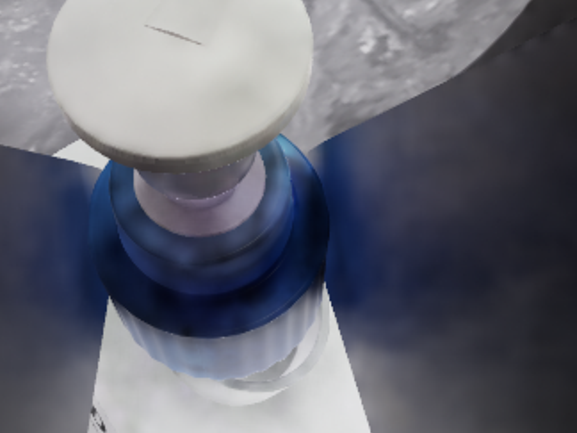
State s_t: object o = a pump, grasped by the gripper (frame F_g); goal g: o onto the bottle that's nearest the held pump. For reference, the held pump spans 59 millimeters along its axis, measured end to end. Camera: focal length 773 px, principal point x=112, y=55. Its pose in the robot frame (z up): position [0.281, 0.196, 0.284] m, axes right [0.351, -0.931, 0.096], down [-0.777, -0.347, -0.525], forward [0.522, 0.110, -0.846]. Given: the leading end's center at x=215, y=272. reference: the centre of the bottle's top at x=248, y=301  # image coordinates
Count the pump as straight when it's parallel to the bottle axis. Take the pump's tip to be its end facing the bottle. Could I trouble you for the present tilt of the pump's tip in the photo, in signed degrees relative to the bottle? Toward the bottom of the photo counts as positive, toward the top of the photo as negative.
+4°
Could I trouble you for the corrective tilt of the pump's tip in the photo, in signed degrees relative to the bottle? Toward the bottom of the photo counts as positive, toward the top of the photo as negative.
-4°
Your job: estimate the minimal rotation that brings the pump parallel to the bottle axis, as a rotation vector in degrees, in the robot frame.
[16, 1, 0]
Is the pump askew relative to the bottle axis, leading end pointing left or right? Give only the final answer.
Right
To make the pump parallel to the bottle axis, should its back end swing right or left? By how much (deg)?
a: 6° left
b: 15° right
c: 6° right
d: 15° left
b
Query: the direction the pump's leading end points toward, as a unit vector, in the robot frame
[0.03, -0.27, -0.96]
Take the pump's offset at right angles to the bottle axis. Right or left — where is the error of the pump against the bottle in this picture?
Left
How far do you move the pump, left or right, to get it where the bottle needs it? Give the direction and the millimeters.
7.3 mm right
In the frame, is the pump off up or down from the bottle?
up
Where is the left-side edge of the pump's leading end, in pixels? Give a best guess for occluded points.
x=112, y=278
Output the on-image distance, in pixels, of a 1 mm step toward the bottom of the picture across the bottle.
6.6
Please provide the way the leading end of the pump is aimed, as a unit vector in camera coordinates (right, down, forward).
[0.17, 0.58, 0.80]
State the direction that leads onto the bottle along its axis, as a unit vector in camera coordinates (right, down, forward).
[-0.10, 0.52, 0.85]
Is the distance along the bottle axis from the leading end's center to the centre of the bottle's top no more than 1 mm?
No
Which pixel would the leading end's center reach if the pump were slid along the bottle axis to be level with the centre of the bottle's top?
x=202, y=291
